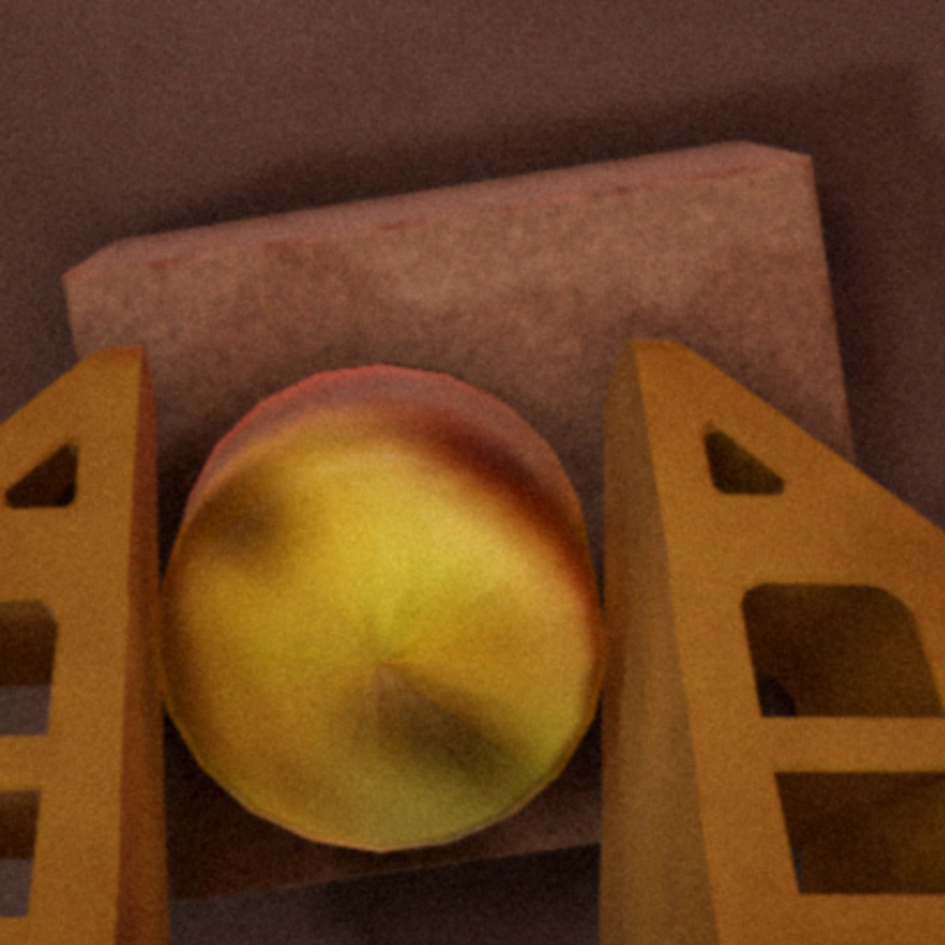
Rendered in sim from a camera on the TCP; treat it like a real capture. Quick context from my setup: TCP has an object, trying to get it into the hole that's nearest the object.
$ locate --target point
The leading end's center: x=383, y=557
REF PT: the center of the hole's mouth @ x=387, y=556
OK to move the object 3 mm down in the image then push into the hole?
No. Swing the object's back end 9° up in the image, pivoting on its leading end. Then make that move, and slide it straight in.
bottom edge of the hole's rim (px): x=386, y=747
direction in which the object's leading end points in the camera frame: [0.05, -0.23, 0.97]
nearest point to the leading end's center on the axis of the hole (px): x=387, y=592
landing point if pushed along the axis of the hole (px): x=383, y=523
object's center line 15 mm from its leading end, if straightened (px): x=383, y=616
